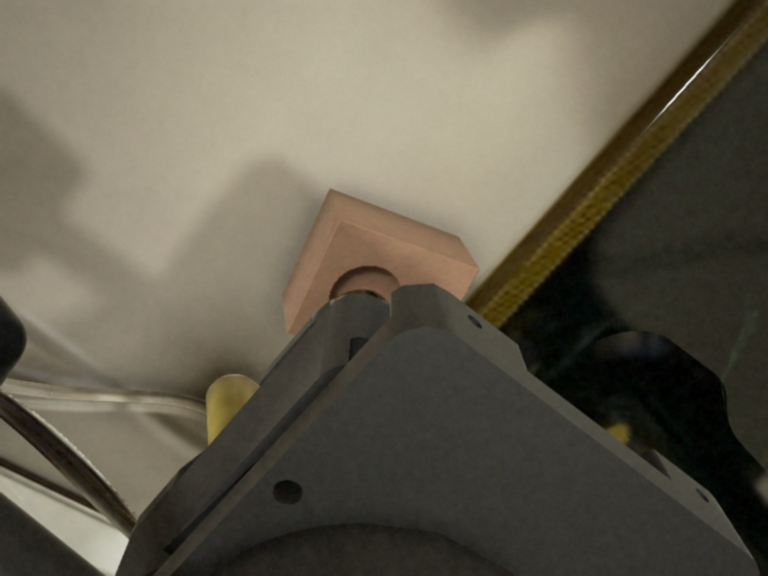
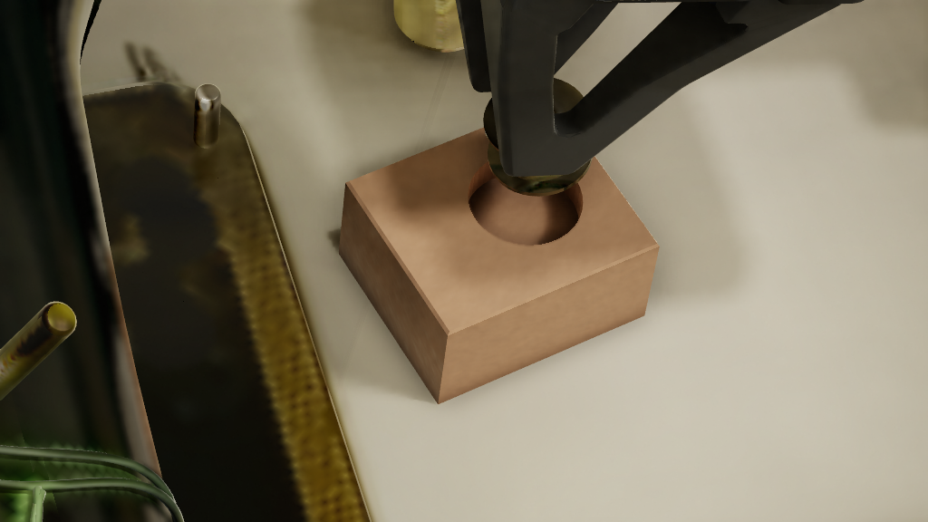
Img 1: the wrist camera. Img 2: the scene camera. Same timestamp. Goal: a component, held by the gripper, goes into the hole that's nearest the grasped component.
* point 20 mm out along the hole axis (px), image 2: [535, 135]
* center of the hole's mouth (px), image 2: [525, 198]

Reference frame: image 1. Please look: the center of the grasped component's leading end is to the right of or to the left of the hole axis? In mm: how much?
left, 4.5 mm

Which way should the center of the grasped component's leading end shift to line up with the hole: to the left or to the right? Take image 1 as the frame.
right
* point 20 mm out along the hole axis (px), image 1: [377, 334]

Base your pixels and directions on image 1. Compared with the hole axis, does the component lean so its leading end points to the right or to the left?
left

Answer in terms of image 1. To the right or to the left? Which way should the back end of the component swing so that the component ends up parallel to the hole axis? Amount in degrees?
left, 4°
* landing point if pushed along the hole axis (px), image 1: [351, 301]
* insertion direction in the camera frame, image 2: [-0.08, 0.58, 0.81]
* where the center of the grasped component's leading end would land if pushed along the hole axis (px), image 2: [535, 182]

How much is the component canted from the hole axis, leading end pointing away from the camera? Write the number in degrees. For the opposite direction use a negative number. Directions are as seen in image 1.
-9

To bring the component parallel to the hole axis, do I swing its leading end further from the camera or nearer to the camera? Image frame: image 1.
further
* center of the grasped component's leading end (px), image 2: [540, 154]
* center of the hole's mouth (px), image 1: [365, 298]
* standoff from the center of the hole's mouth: 9.2 mm
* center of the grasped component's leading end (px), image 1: [355, 317]
